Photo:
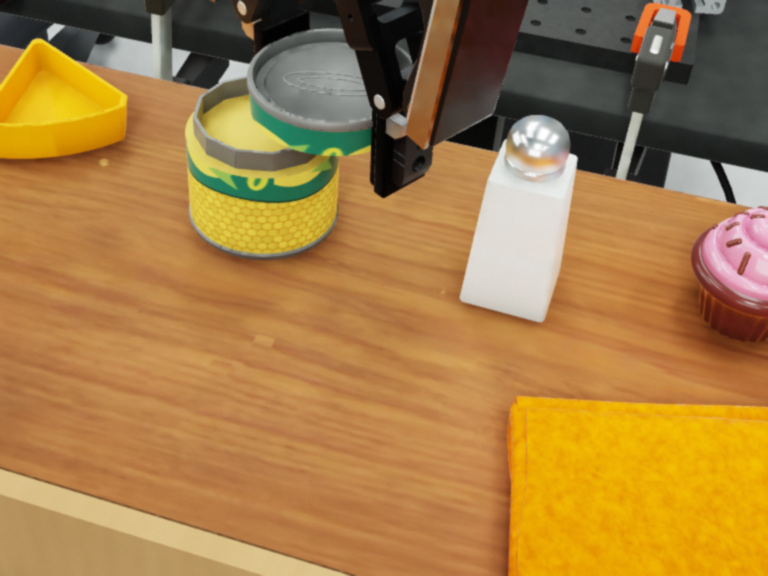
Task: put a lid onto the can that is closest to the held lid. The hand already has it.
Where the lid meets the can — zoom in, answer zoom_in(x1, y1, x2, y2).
zoom_in(110, 0, 540, 430)
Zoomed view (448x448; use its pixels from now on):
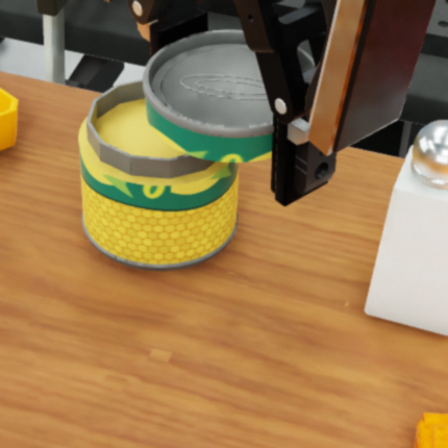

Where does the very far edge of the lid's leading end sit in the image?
(232, 62)

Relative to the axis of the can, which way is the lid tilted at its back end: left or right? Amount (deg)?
Left, 1.4 degrees

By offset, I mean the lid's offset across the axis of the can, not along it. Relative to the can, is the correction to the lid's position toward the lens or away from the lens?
Away from the lens

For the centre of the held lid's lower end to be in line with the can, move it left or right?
Left

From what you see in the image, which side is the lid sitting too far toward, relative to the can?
The right

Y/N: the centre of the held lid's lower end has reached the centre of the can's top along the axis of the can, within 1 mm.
No

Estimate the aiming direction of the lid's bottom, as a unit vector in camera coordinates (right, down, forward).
[-0.04, 0.72, 0.69]

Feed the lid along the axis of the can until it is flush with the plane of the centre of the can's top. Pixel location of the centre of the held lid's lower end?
(231, 153)

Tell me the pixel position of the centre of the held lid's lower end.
(233, 109)

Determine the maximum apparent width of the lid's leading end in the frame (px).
173 px

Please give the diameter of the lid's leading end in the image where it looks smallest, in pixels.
99 px

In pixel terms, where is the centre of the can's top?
(159, 117)

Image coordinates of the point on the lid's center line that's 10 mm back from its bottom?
(233, 86)

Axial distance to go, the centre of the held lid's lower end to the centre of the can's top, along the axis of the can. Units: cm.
1.95 cm
